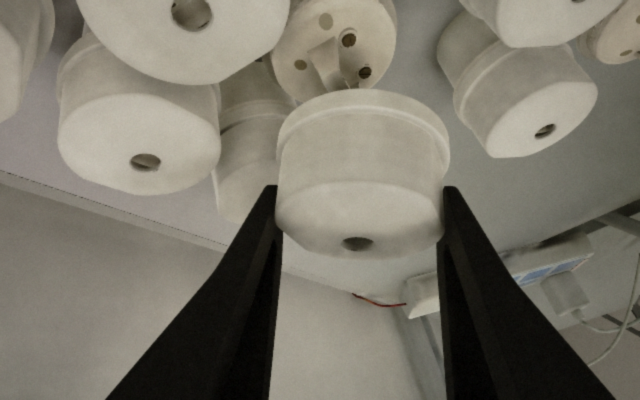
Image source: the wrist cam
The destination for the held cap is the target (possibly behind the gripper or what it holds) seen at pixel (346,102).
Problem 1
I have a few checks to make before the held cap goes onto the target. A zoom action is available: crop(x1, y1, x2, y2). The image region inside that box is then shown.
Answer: crop(250, 10, 550, 310)
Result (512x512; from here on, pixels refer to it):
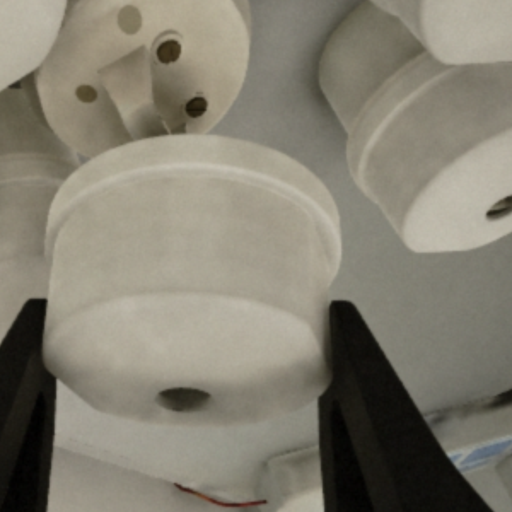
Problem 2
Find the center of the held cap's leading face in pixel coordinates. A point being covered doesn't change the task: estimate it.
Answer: [190, 238]
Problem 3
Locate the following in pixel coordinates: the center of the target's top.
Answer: [164, 158]
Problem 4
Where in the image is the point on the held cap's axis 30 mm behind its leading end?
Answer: [184, 393]
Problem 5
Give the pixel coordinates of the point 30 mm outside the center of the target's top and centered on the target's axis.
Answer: [216, 285]
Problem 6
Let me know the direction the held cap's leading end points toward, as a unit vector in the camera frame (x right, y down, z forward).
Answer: [0.08, -0.86, 0.50]
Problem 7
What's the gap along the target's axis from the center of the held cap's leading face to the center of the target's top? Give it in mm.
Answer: 16.4 mm
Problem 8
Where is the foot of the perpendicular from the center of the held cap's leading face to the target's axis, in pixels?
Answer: [191, 223]
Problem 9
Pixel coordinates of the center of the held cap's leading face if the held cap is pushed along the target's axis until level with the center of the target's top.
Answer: [164, 174]
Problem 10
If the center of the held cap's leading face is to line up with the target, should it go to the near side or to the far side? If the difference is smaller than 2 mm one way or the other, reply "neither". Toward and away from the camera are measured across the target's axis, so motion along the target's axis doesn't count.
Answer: near side
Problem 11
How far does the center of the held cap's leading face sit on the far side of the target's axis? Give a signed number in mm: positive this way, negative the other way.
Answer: +4.0
